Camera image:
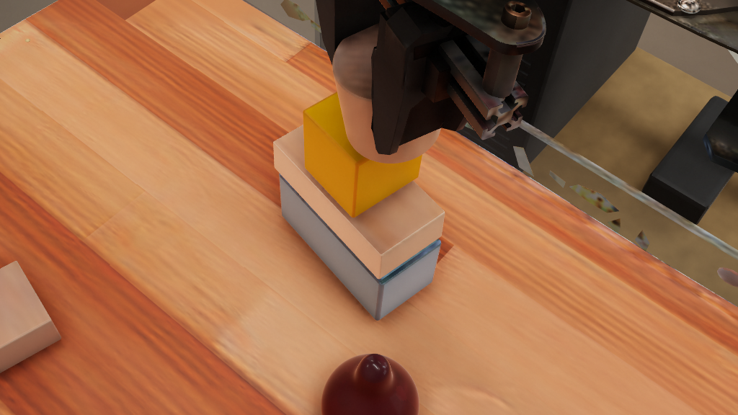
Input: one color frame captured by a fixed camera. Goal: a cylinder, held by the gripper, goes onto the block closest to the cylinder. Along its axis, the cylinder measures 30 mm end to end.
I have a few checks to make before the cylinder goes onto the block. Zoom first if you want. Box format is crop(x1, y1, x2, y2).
crop(270, 0, 550, 280)
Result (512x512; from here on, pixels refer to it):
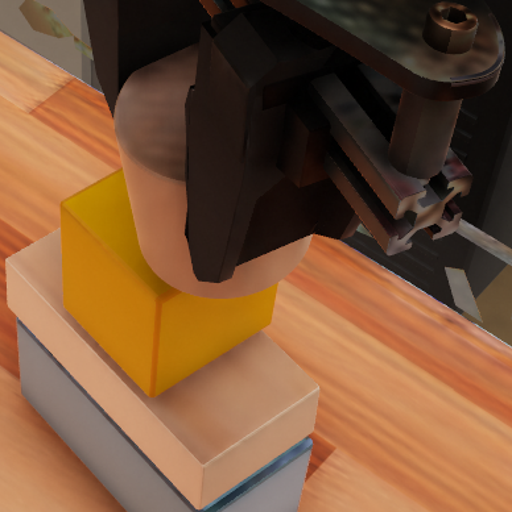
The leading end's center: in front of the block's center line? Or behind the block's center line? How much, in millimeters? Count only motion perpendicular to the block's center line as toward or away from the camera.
7.6 mm in front
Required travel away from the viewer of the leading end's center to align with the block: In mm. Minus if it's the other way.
7.6
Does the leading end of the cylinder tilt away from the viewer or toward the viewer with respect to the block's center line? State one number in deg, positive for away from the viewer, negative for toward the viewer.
4.8
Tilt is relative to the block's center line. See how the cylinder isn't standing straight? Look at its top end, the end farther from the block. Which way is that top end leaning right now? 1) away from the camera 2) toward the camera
2
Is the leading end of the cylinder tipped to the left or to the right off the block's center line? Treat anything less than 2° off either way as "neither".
Right
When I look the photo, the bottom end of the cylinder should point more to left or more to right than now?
left
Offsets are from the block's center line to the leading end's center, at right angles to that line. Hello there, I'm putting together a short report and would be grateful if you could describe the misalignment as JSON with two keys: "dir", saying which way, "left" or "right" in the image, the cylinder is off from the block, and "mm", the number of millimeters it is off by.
{"dir": "right", "mm": 8.9}
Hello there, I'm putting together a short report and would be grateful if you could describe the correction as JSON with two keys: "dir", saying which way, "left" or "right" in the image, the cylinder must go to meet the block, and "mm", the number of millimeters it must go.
{"dir": "left", "mm": 8.9}
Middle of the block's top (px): [174, 211]
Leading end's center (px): [225, 227]
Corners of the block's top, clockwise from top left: [56, 200], [188, 126], [292, 222], [159, 303]
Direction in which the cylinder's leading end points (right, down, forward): [0.10, 0.51, 0.85]
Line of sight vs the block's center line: 41.7°
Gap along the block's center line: 5.4 mm
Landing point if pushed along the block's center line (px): [223, 248]
